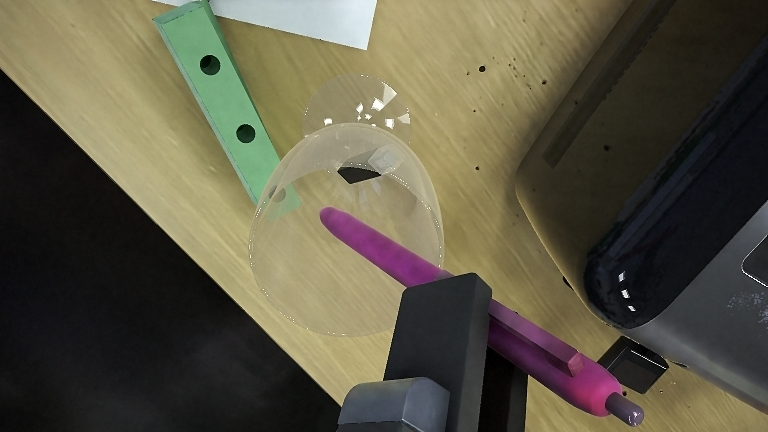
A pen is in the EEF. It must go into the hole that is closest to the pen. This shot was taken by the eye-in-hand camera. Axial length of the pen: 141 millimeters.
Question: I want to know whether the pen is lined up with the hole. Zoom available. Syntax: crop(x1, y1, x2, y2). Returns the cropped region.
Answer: crop(160, 80, 380, 300)
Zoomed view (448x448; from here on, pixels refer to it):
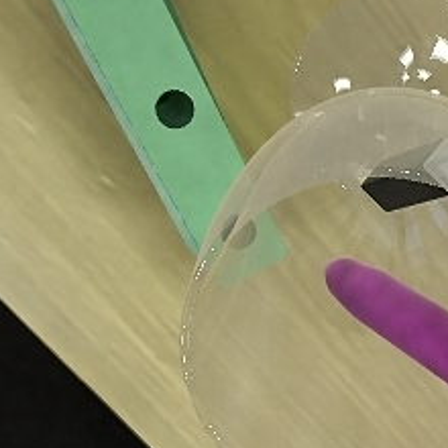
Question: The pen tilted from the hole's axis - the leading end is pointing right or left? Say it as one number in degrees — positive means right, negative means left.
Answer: -3.0
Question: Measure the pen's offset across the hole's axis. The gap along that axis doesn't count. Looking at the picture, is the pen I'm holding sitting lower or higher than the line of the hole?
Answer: higher
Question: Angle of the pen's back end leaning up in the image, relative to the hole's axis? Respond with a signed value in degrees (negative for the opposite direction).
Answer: 4.8
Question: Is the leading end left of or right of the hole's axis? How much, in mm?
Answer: 4.4 mm left
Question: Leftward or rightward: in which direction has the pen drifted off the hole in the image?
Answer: Leftward
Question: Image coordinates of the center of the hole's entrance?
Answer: (175, 109)
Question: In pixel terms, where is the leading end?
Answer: (330, 268)
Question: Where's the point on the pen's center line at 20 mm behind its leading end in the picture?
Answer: (375, 297)
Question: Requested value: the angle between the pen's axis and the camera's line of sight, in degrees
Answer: 27.6
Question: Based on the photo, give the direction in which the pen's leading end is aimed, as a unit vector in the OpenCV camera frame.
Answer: [-0.48, -0.26, 0.84]
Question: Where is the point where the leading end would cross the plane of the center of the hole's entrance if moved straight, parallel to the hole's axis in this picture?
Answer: (158, 97)
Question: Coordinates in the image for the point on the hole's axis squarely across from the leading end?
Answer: (353, 284)
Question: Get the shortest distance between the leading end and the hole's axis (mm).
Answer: 6.1
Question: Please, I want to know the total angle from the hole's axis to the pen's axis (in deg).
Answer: 5.7
